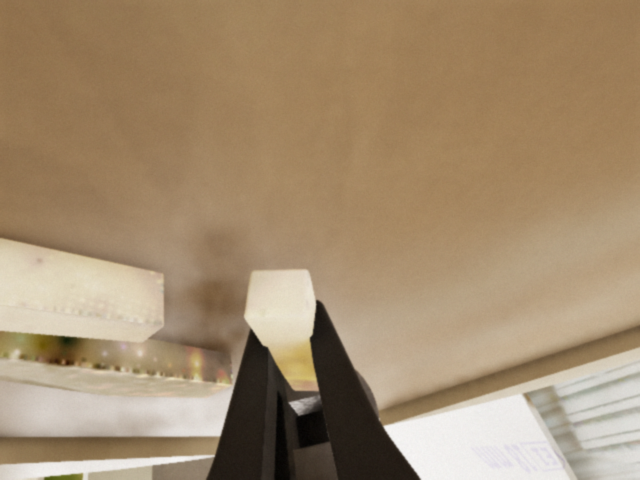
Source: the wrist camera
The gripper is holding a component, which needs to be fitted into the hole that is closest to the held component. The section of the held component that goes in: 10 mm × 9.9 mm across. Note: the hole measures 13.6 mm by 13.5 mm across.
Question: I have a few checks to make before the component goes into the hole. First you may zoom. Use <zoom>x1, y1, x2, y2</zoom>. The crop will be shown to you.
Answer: <zoom>220, 270, 420, 470</zoom>
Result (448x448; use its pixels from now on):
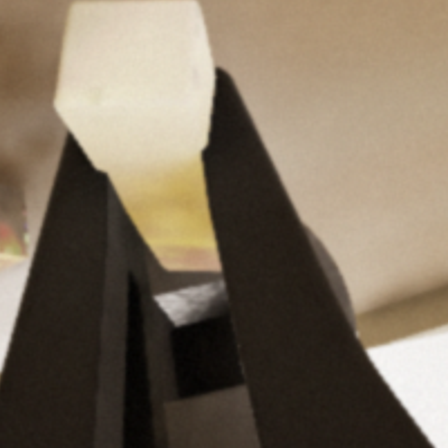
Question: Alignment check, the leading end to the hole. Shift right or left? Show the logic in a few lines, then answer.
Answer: Leading end at (205, 231), hole at (200, 338)
Gap along the axis ≈ 21.1 mm
Pushed straight in, it lands at (221, 270)
Its miss has a component of 20.1 px right
Scale that way ≈ 7.36 px/mm
Offset = 20.1 / 7.36 = 2.7 mm
Final answer: left
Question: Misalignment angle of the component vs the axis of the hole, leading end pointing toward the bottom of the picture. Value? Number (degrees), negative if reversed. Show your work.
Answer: Leading end at (205, 231)
30 mm back along its center line: (165, 132)
If it were straight, that would be at (170, 149)
The difference has a component of 16.5 px toward the top of the picture
At about 10.46 px/mm, that's 16.5 / 10.46 = 1.6 mm
Its rear end leans asin(1.6 / 30) = 3° that way, so its leading end points toward the bottom of the picture
Final answer: 3
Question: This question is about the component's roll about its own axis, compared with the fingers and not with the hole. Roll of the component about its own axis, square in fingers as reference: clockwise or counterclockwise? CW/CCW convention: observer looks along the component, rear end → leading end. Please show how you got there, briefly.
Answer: Across its leading end, its midline runs from (169, 231) to (241, 231)
Square in the fingers, that would run from (169, 238) to (240, 224)
So it's rolled about 12° clockwise
Final answer: clockwise
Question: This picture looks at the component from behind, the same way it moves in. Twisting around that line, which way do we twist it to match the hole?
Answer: Counterclockwise.
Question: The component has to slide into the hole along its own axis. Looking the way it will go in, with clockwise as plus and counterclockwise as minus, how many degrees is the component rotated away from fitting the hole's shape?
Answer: +12°
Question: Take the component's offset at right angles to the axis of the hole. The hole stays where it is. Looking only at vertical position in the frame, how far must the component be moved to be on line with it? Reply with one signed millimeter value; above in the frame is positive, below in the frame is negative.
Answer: -8.7 mm
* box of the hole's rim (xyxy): [144, 276, 260, 404]
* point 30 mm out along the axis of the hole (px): (169, 293)
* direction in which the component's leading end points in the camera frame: [0.11, 0.56, 0.82]
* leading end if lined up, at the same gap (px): (180, 309)
